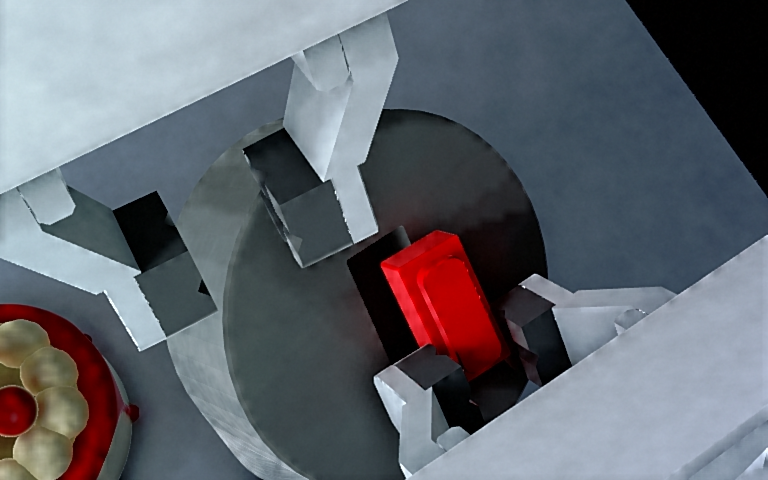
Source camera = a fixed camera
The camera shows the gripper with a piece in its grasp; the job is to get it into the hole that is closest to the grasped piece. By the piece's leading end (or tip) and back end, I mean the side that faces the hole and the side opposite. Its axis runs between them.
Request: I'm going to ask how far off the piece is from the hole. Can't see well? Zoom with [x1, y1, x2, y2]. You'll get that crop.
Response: [280, 150, 560, 430]
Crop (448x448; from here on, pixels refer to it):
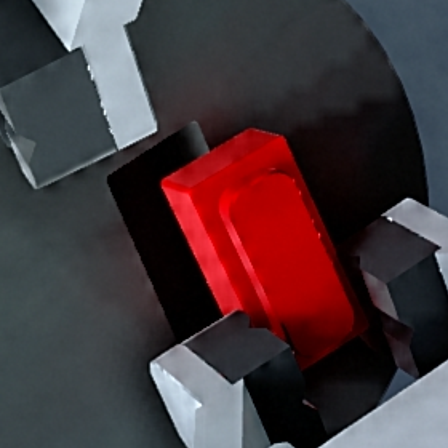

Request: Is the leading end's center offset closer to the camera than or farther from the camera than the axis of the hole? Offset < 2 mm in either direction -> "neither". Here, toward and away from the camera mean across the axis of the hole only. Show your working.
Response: Leading end at [251, 249], hole at [193, 246]
Gap along the axis ≈ 2.7 mm
Pushed straight in, it lands at [240, 247]
Its miss has a component of 45.3 px farther from the camera
Scale that way ≈ 5.72 px/mm
Offset = 45.3 / 5.72 = 7.9 mm
So: Farther

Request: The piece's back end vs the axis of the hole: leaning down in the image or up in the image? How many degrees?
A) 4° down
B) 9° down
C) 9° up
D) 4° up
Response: A

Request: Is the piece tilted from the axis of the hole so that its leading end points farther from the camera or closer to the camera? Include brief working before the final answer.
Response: Leading end at [251, 249]
10 mm back along its center line: [281, 260]
If it were straight, that would be at [292, 258]
The difference has a component of 10.0 px closer to the camera
At about 5.76 px/mm, that's 10.0 / 5.76 = 1.7 mm
Its back end leans asin(1.7 / 10) = 10° that way, so its leading end points farther from the camera
So: Farther
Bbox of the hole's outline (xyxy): [105, 119, 276, 373]
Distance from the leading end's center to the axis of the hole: 8.1 mm
